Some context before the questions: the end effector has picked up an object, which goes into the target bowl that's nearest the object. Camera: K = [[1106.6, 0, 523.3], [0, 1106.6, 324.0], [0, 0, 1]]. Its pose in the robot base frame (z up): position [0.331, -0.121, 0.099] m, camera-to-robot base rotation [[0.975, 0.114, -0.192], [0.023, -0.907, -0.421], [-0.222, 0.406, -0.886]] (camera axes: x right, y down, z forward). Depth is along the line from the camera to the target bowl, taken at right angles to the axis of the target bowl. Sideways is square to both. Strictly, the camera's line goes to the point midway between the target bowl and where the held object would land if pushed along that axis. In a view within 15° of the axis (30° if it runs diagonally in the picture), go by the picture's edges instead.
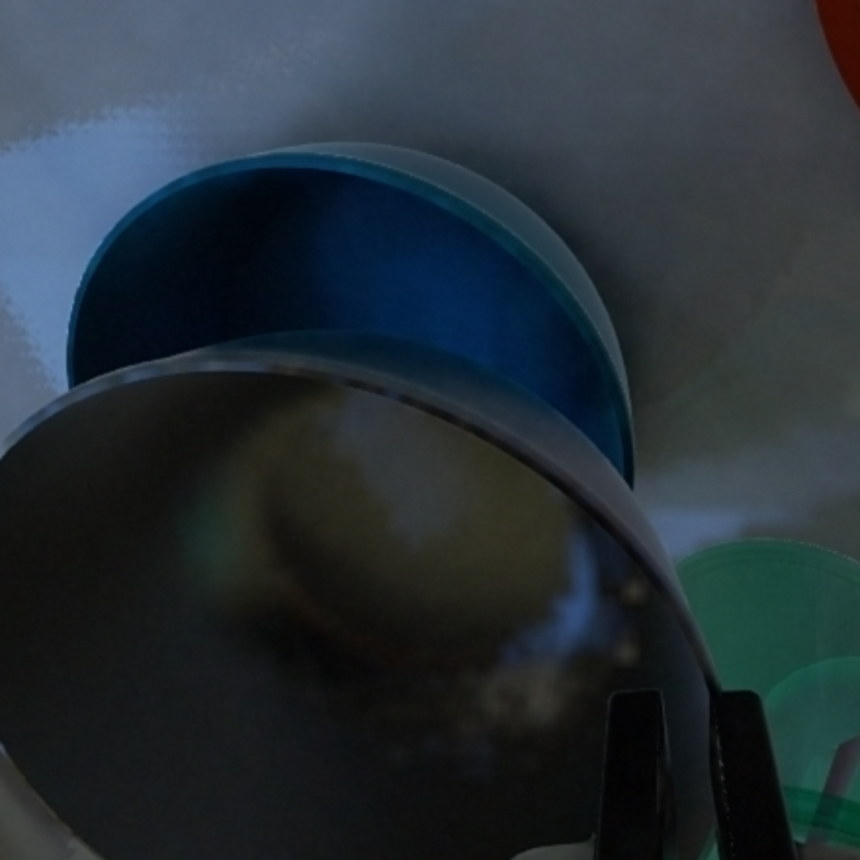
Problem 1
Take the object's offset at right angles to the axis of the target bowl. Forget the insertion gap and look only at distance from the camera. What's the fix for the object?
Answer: Move it toward the camera.

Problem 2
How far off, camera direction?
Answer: 5 mm too far from the camera.

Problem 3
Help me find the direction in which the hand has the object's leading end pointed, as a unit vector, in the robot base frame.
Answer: [-0.02, -0.01, -1.00]

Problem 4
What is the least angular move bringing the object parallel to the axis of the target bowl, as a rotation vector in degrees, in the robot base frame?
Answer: [1, -1, 0]

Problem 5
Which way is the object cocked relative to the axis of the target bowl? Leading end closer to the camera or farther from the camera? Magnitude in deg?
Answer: Farther, 1°

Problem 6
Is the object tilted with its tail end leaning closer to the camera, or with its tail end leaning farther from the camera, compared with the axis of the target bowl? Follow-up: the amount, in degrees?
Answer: Closer, 1°

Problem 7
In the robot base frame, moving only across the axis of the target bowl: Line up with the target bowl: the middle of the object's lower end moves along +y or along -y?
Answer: +y

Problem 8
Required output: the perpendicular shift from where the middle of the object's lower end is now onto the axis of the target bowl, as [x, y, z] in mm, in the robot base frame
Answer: [-15.2, 14.4, 0.0]
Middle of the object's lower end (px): [411, 526]
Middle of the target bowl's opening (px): [337, 441]
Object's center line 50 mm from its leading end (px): [312, 717]
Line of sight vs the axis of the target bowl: 38°
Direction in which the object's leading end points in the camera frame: [0.20, -0.40, 0.90]
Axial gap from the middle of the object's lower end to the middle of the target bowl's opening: 3 mm
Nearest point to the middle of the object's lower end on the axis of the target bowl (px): [331, 449]
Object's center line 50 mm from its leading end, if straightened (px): [305, 719]
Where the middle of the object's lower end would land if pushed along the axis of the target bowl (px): [416, 517]
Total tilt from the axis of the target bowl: 1°
